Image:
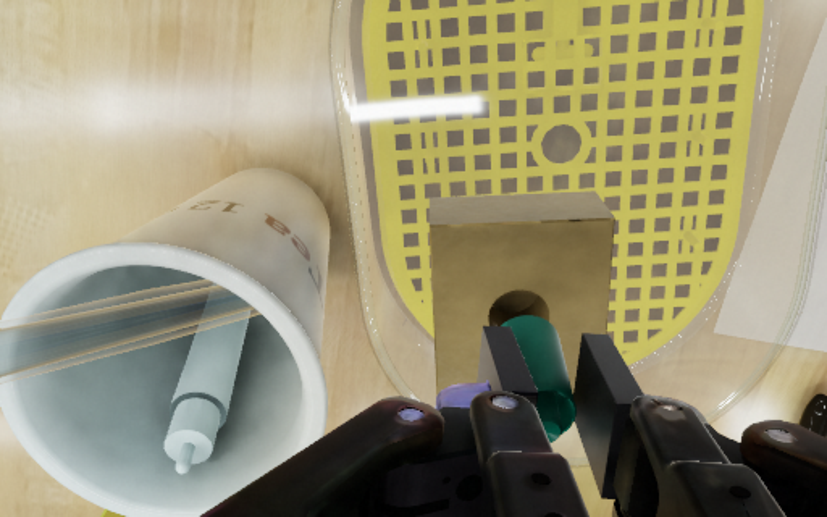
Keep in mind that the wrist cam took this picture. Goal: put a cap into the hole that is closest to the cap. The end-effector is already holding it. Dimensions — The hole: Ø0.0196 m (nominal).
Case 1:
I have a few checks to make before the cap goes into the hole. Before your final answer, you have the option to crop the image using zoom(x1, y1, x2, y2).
zoom(350, 217, 650, 517)
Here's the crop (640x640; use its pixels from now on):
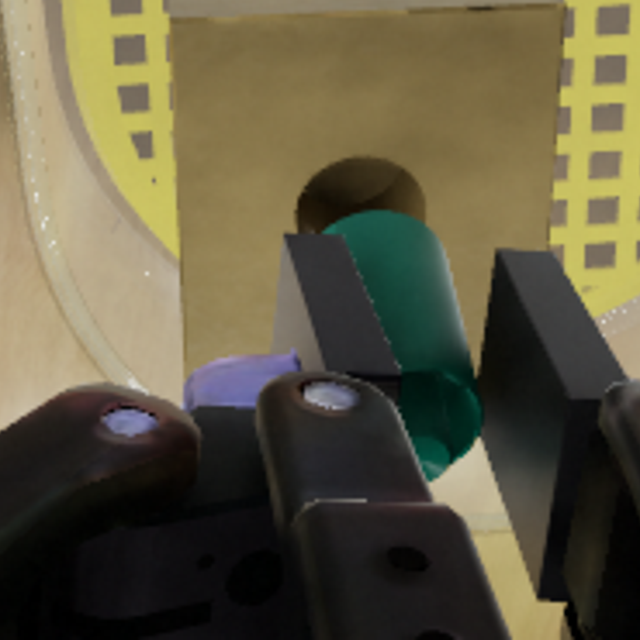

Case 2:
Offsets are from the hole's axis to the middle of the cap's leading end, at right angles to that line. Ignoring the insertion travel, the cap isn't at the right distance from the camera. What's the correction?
Move it farther from the camera.

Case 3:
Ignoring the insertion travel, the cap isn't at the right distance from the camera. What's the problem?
It's too close to the camera.

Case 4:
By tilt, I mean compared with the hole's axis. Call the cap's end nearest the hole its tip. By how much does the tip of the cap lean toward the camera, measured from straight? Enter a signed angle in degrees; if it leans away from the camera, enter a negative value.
3.8°

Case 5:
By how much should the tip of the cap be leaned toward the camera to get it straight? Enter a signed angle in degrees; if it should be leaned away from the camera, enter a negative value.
-3.8°
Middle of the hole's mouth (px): (360, 215)
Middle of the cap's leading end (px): (374, 270)
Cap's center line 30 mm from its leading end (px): (410, 423)
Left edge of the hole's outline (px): (296, 230)
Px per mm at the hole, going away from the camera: 5.8
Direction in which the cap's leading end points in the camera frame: [0.02, -0.46, 0.89]
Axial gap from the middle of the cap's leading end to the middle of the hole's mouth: 28 mm
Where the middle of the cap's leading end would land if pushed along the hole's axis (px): (349, 173)
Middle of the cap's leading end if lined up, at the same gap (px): (386, 316)
